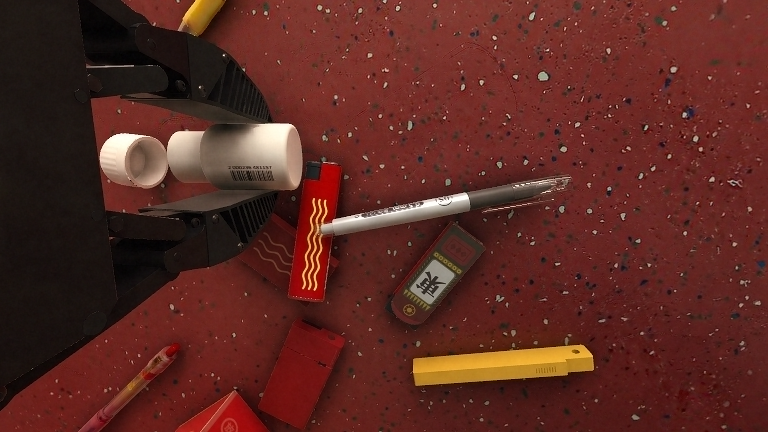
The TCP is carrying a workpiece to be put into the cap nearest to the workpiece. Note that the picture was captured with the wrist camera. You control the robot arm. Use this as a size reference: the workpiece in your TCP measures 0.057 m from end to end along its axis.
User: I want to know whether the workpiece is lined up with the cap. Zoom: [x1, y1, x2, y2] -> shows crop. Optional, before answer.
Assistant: [40, 0, 380, 340]
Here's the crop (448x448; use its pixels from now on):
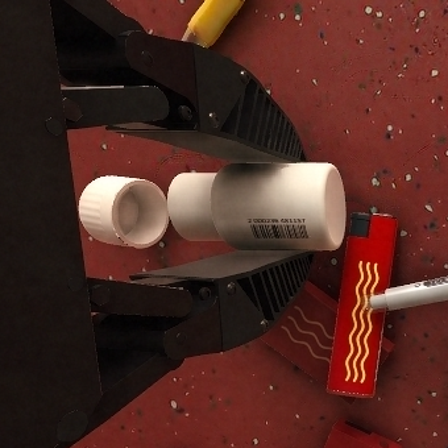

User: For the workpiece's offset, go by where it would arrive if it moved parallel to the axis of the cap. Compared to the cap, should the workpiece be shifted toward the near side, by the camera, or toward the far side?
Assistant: Toward the far side, 16.2 mm.

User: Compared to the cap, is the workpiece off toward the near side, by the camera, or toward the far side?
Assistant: Toward the near side, 16.2 mm.

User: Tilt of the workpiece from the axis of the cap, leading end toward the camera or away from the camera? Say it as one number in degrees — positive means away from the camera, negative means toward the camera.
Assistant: -7

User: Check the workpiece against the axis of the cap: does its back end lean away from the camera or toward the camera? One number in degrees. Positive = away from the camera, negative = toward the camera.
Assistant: 7

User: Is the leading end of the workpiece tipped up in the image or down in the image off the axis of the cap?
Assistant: Down

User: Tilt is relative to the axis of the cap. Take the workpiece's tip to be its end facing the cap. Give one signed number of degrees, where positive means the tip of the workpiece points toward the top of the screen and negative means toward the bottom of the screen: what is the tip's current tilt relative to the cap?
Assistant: -8

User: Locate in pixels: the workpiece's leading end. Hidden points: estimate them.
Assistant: [189, 207]

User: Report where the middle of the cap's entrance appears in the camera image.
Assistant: [142, 214]

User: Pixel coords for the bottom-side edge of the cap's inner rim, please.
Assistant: [140, 244]

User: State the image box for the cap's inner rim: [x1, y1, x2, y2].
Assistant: [115, 183, 166, 244]

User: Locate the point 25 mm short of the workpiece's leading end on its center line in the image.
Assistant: [253, 207]

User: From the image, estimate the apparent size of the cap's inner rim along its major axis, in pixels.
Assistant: 60 px

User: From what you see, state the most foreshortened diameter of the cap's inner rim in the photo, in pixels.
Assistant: 51 px

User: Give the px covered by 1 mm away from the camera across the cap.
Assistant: 1.9

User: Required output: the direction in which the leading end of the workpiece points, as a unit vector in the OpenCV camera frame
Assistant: [-1.00, 0.00, -0.01]

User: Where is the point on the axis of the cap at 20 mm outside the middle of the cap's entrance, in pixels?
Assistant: [184, 220]

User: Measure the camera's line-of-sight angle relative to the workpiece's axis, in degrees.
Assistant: 59°

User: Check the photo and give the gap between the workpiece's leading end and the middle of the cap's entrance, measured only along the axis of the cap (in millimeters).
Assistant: 34.7 mm

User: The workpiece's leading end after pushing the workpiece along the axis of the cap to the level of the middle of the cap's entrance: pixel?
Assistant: [109, 196]

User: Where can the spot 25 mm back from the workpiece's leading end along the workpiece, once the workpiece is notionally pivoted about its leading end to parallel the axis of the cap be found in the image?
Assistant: [249, 215]
